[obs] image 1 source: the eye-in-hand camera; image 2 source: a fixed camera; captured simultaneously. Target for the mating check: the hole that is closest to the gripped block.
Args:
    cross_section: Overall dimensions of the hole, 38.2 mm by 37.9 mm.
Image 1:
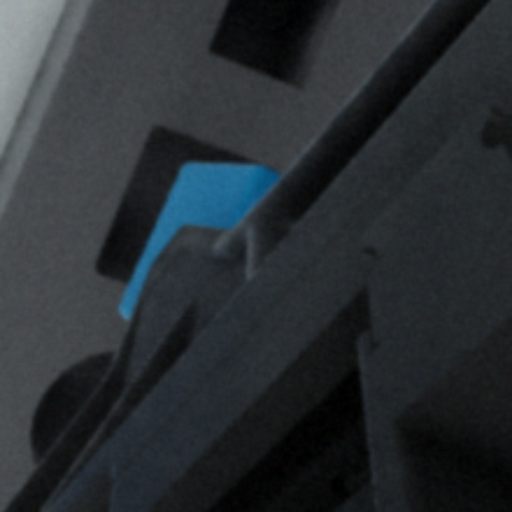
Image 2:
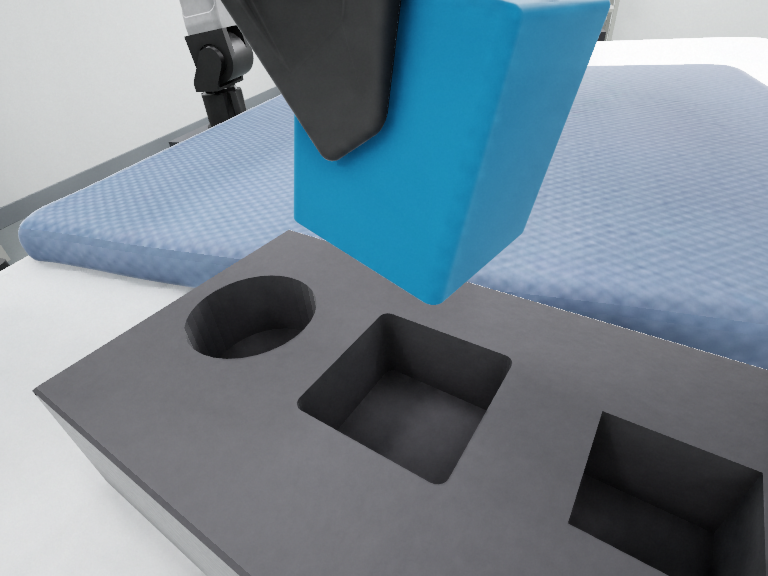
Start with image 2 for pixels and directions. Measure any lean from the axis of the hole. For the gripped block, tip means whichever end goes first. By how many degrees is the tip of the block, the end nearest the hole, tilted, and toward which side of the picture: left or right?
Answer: 11° to the left

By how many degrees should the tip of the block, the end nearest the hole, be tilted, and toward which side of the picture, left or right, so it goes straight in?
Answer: 11° to the right

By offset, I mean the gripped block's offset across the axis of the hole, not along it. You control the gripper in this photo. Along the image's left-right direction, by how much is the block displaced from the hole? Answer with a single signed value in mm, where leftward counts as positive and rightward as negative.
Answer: -2.5 mm

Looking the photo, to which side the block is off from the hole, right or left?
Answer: Right

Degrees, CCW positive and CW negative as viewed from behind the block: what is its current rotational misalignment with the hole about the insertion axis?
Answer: -6°

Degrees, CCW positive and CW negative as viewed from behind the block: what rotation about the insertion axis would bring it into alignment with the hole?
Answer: 6°

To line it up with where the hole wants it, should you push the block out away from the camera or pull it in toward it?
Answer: Pull in

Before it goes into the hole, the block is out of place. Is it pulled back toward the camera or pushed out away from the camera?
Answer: Pushed out

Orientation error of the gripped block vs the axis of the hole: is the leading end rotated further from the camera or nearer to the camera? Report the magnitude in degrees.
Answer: further, 5 degrees

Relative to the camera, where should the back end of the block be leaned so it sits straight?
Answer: Away from the camera
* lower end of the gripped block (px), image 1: (222, 267)
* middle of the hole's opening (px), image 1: (194, 222)
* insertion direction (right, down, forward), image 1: [-0.29, -0.08, 0.95]
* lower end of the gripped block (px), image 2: (412, 224)
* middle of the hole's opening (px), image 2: (407, 381)
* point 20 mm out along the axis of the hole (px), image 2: (403, 315)
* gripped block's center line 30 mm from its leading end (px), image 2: (448, 48)
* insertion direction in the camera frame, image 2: [0.07, 0.81, 0.59]
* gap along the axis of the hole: 38.5 mm
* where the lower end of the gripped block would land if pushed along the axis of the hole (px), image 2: (417, 367)
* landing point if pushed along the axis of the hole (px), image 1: (175, 216)

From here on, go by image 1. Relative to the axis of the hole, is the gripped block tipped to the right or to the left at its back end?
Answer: right

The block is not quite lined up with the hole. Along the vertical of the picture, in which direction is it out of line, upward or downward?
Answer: Upward

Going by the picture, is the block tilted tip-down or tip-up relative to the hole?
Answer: tip-down

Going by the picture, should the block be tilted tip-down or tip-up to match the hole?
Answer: tip-up
